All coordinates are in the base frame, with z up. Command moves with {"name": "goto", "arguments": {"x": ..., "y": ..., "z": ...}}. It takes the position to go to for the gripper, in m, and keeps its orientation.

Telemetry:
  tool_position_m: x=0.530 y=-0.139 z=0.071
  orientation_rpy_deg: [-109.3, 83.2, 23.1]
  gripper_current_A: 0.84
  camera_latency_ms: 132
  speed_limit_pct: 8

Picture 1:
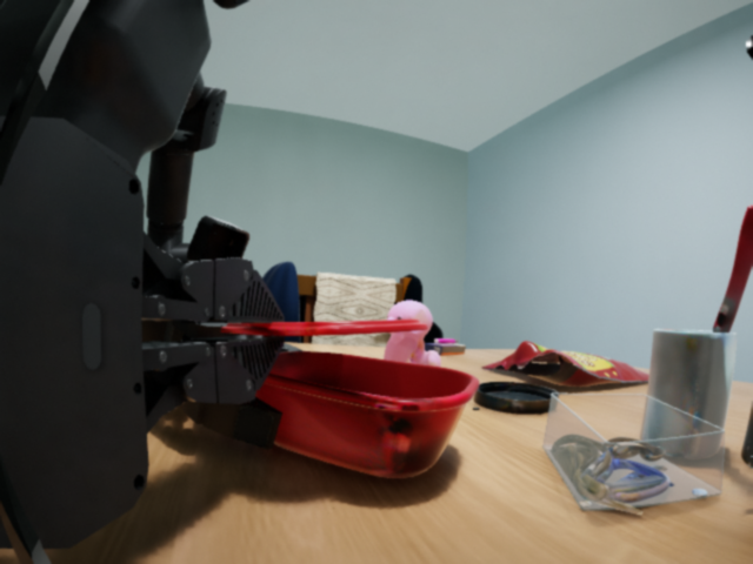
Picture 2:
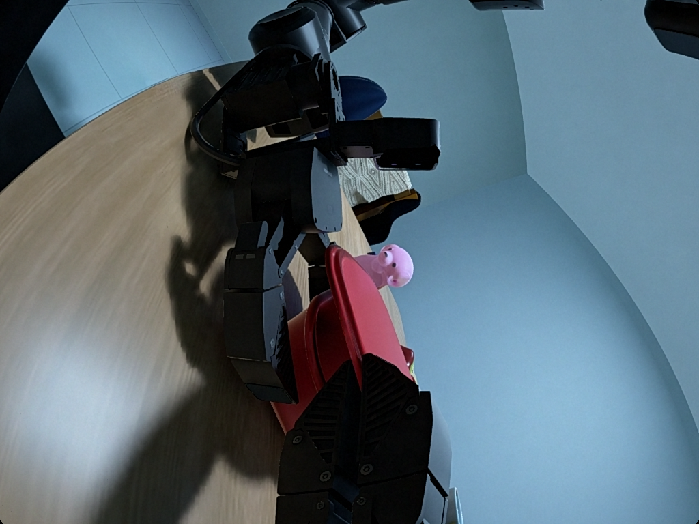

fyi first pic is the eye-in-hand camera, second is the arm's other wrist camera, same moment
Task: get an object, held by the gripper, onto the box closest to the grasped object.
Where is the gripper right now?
x=0.530 y=-0.139 z=0.071
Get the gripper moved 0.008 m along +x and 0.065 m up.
{"name": "goto", "arguments": {"x": 0.538, "y": -0.139, "z": 0.136}}
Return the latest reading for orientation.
[-109.3, 83.2, 23.1]
